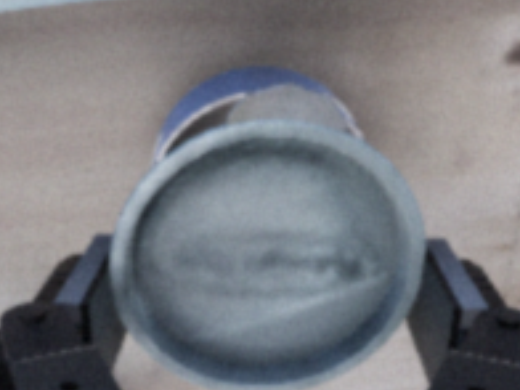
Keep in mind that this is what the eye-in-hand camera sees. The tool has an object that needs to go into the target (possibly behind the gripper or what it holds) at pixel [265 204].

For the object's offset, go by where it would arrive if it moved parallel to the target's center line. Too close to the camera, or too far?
Too close.
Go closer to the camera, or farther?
Farther.
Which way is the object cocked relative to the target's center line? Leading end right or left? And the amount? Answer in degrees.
Left, 1 degree
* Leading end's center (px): (267, 254)
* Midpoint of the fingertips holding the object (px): (270, 277)
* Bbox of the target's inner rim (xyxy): [153, 96, 376, 296]
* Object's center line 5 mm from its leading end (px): (269, 266)
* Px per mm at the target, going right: 3.8
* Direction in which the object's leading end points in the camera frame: [-0.08, -0.40, 0.91]
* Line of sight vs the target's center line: 27 degrees
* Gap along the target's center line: 34.3 mm
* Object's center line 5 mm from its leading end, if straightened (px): (269, 266)
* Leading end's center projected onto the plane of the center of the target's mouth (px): (255, 186)
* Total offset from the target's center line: 5.7 mm
